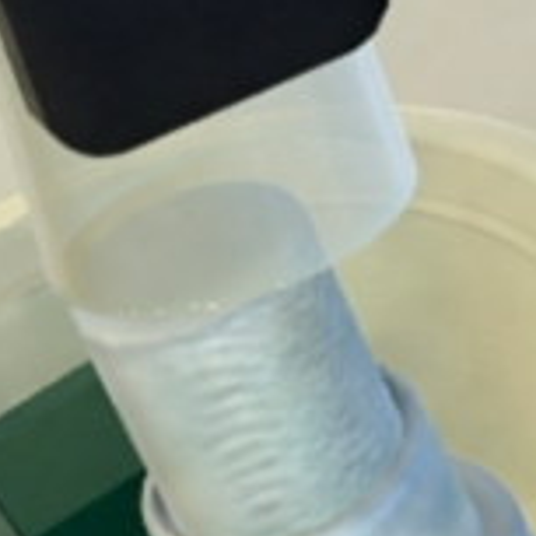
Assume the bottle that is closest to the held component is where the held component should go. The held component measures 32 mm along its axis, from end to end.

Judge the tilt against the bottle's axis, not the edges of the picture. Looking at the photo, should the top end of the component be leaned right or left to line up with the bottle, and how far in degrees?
Left, 7.5°

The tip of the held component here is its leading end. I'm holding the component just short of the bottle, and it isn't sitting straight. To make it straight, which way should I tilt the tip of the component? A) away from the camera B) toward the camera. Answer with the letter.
A

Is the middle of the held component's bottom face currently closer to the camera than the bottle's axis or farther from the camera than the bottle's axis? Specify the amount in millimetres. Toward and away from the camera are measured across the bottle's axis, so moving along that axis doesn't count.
7 mm closer

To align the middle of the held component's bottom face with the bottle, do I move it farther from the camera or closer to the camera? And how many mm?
7 mm farther

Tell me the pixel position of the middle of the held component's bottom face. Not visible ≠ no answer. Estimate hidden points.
(231, 222)

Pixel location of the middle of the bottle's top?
(184, 256)

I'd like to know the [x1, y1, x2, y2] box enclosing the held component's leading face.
[48, 132, 417, 319]

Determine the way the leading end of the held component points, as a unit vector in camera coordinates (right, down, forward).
[0.31, 0.88, 0.35]

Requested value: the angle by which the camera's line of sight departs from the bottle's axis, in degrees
58.8

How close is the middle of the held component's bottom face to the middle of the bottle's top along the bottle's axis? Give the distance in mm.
5 mm

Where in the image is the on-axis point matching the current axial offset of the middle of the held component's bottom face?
(155, 199)

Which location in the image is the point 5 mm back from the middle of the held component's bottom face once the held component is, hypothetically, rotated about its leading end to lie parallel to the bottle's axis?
(201, 161)

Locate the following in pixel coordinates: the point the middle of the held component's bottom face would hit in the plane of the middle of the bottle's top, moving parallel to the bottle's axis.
(259, 280)
